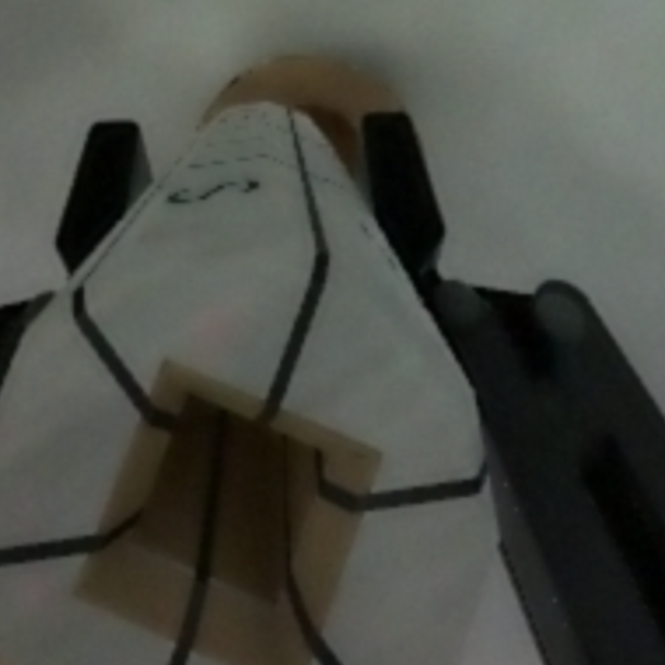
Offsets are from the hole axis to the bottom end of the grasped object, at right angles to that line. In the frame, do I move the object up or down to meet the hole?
down
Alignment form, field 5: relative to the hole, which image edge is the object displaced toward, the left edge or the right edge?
Left edge
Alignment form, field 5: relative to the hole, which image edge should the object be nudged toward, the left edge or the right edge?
Right edge
